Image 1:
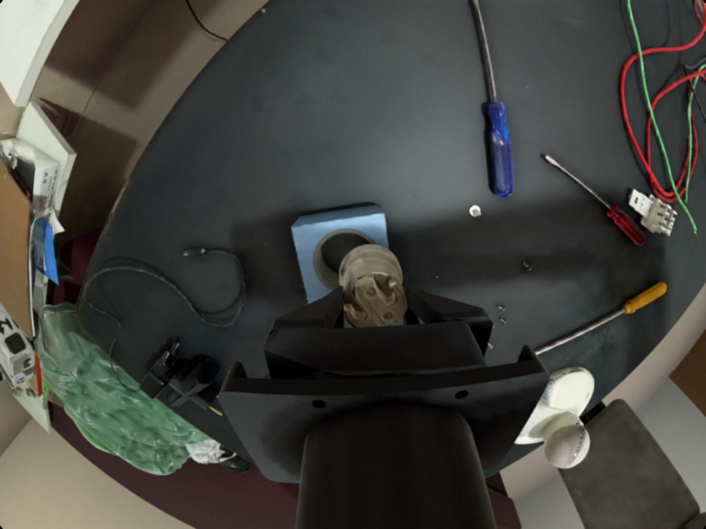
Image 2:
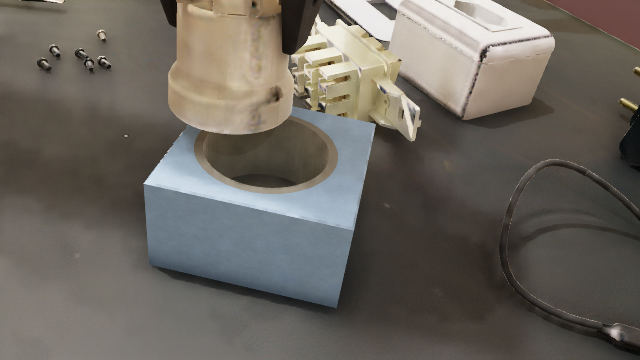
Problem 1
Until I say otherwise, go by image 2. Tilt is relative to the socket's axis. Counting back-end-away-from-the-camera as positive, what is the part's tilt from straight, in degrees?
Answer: 2.8 degrees
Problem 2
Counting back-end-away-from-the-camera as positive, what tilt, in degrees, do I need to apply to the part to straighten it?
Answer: -2.8 degrees
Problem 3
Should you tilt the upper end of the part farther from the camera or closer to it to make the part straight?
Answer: closer
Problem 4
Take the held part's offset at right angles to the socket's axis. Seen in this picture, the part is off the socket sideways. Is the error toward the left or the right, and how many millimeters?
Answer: Toward the left, 13 mm
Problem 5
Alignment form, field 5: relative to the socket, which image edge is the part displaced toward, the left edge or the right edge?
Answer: Left edge
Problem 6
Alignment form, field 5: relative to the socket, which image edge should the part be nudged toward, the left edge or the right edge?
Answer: Right edge
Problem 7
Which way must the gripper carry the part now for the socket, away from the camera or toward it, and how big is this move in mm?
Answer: Toward the camera, 9 mm.
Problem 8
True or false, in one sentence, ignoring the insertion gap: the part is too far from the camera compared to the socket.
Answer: True, it is too far from the camera.
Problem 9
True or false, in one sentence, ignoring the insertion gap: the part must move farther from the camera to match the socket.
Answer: False, it must not move farther from the camera.
